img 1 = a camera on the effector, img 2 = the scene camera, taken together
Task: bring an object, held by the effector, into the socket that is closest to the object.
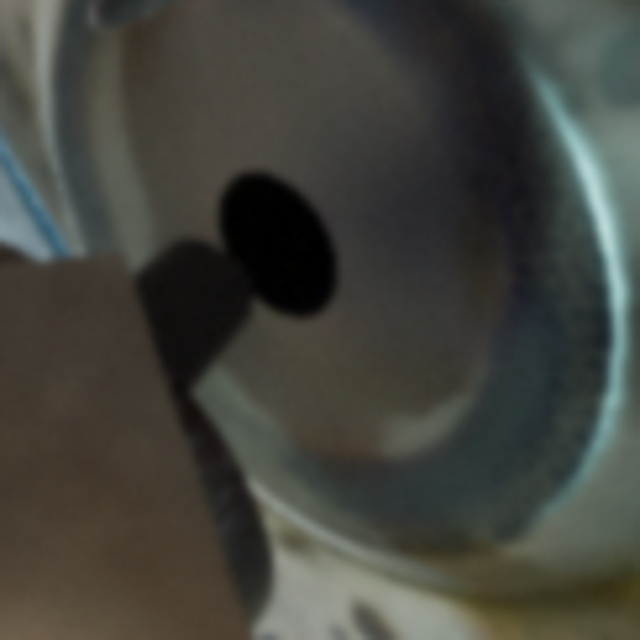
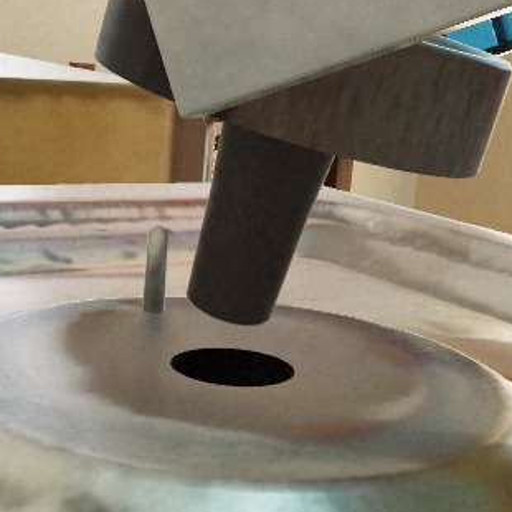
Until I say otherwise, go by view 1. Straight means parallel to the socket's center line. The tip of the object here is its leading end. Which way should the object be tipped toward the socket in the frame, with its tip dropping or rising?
dropping

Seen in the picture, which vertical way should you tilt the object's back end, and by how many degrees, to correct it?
Up, 11°

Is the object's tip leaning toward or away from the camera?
It's leaning away from the camera.

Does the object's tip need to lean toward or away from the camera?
It needs to lean toward the camera.

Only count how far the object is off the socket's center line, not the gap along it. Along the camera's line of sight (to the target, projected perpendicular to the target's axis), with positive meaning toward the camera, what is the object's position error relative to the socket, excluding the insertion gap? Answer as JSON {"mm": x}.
{"mm": -2.2}

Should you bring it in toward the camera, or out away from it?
In toward the camera
